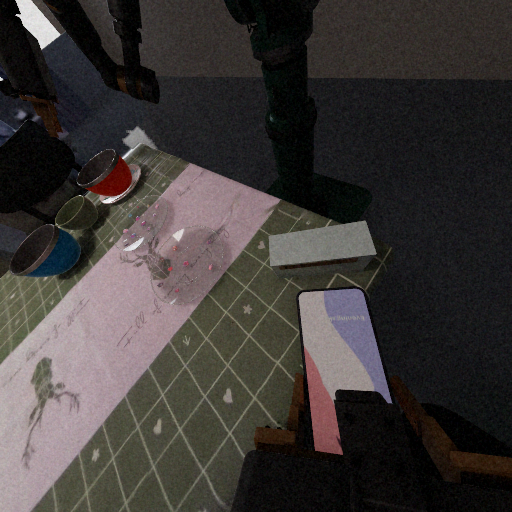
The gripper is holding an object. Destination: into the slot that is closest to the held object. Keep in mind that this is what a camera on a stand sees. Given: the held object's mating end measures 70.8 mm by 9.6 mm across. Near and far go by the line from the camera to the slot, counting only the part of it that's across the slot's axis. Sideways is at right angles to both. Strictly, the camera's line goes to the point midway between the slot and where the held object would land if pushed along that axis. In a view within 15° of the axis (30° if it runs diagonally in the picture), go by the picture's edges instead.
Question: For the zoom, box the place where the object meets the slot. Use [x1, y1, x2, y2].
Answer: [200, 200, 410, 410]
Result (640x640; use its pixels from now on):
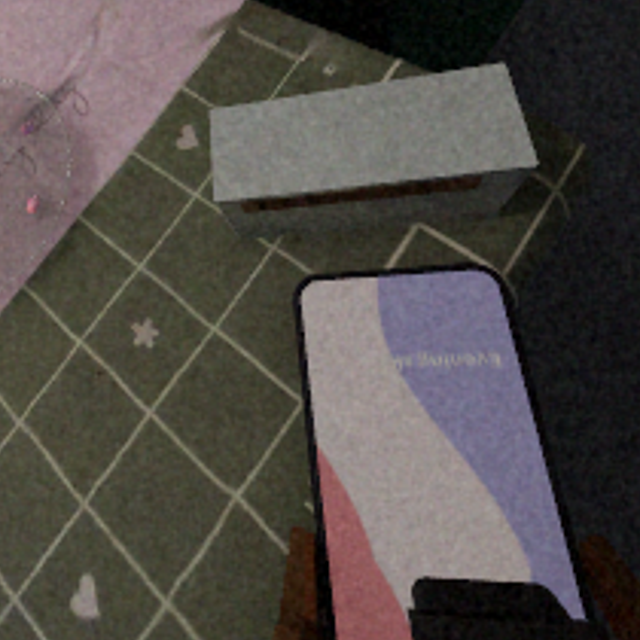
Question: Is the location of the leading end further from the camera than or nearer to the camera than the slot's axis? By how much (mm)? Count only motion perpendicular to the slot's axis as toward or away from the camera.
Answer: Hard to tell from this view: probably between 0.0 mm and 15.0 mm further. I'd look again from closer, or from another side.
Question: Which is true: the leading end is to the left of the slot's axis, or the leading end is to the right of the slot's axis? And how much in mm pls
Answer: Right, 7.7 mm
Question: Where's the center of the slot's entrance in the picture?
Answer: (354, 196)
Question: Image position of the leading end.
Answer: (389, 269)
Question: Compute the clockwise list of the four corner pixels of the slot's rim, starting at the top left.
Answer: (257, 201), (462, 179), (456, 190), (261, 210)
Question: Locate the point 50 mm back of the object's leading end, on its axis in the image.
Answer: (416, 422)
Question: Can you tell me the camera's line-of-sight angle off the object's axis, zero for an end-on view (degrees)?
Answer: 78°
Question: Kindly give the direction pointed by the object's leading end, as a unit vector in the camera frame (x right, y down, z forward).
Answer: [-0.01, -0.92, 0.40]
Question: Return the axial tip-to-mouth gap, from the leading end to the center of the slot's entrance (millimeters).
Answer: 27.5 mm
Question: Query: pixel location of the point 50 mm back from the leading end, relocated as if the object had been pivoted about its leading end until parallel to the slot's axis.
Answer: (416, 422)
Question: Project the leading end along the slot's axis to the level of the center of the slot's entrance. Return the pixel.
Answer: (376, 199)
